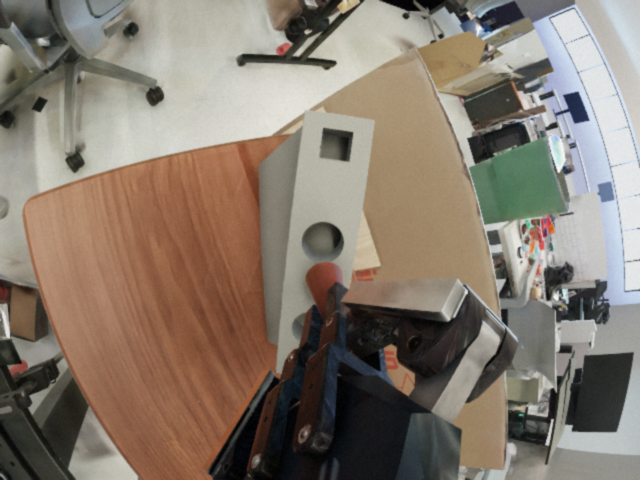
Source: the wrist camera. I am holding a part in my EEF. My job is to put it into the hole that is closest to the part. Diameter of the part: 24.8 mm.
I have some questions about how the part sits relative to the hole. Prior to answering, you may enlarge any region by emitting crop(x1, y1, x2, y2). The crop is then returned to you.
crop(240, 170, 410, 340)
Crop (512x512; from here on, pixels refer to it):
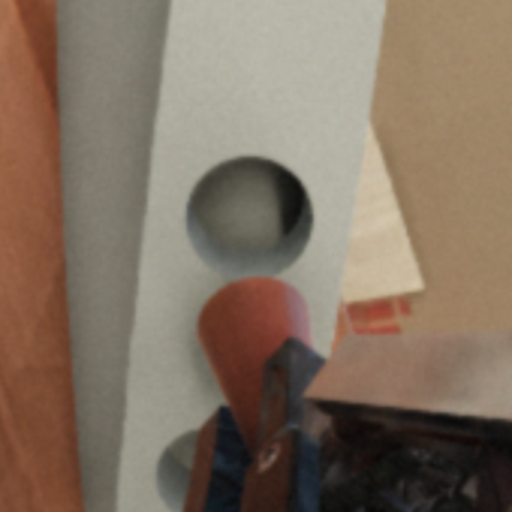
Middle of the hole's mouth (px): (249, 219)
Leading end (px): (254, 324)
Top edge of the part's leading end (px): (257, 276)
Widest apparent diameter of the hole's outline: 128 px
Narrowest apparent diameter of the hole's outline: 124 px
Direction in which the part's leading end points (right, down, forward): [-0.15, -0.47, 0.87]
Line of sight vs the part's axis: 37°
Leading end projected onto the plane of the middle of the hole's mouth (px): (252, 297)

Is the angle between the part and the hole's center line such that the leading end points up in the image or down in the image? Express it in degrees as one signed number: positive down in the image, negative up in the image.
-16

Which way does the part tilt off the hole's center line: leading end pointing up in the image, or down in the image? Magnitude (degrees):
Up, 16°

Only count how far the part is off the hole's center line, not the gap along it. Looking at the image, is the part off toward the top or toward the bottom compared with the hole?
It's off toward the bottom of the image.

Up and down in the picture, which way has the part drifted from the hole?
Down

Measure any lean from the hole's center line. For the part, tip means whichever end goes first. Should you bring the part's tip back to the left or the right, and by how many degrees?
The right, 8°

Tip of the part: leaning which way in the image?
Left
